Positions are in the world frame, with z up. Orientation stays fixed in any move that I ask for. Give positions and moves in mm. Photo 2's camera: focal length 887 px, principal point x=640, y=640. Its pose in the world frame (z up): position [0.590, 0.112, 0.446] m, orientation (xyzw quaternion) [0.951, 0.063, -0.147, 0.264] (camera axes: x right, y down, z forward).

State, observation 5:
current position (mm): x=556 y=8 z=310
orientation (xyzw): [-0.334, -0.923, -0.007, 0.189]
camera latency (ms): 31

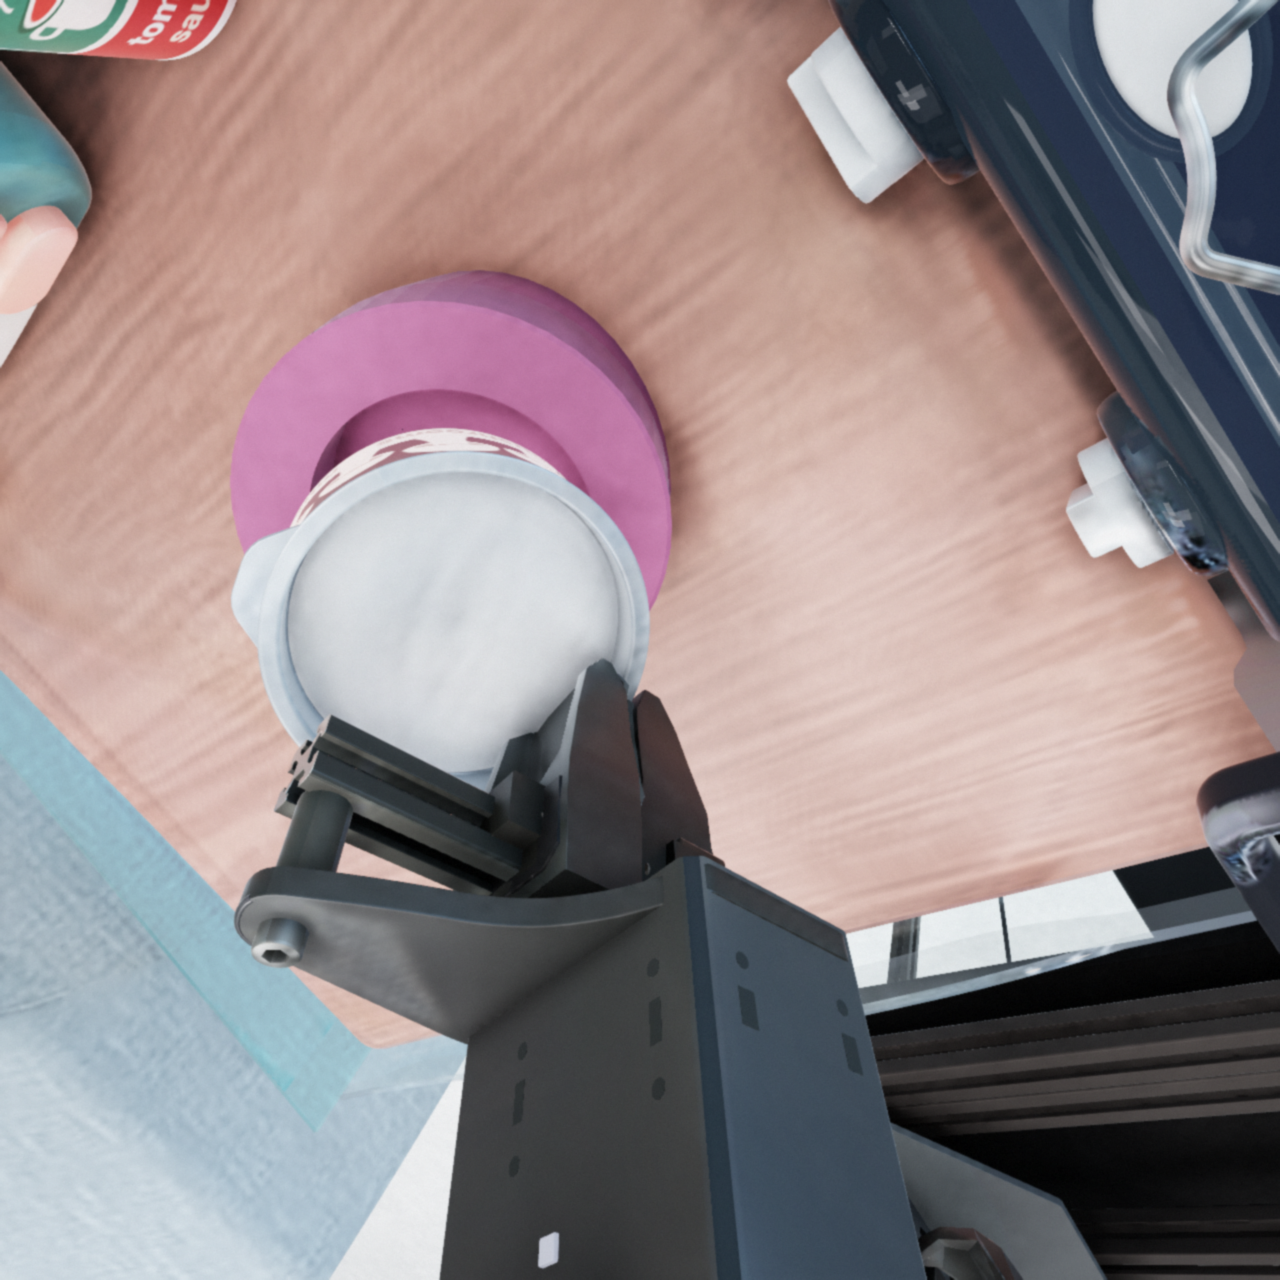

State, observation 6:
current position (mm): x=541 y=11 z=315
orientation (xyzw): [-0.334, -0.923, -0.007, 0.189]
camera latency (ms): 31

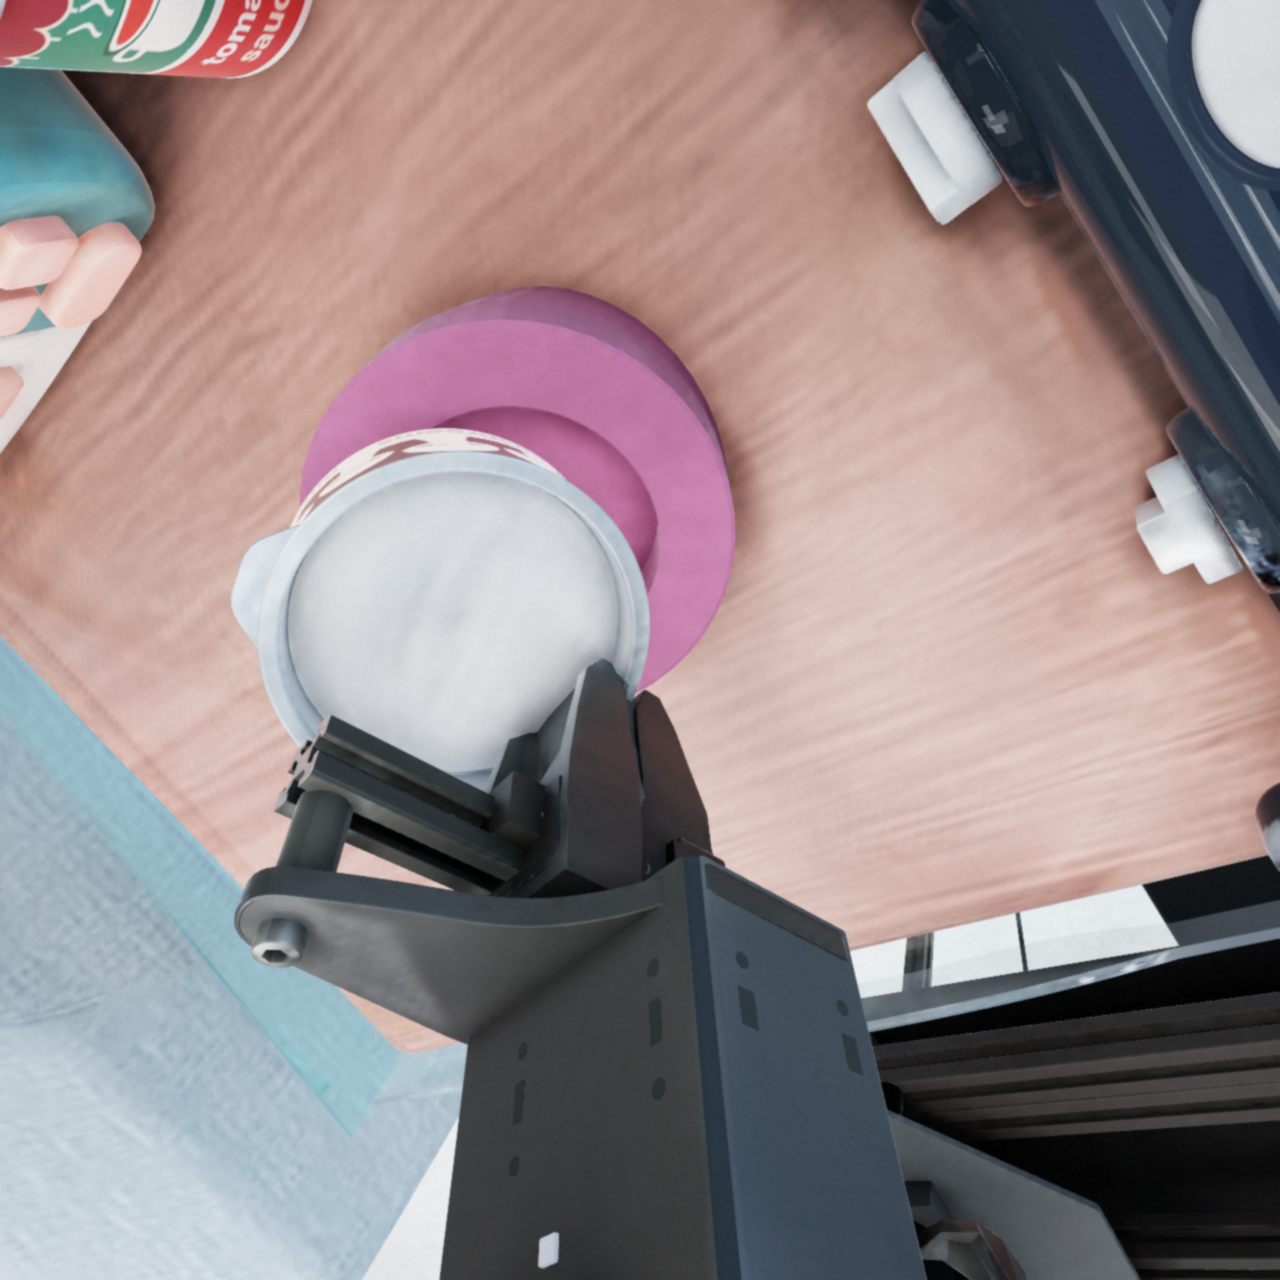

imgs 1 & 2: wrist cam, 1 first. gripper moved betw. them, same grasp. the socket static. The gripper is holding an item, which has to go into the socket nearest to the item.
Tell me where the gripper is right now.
x=541 y=11 z=315

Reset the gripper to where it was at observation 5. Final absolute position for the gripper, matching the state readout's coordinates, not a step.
x=556 y=8 z=310

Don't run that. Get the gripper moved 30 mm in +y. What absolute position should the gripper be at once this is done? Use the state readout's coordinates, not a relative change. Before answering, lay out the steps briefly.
Now at x=541 y=11 z=315
Move by x=0 y=30 z=0
x: 541 + 0 = 541
y: 11 + 30 = 41
z: 315 + 0 = 315
=> x=541 y=41 z=315
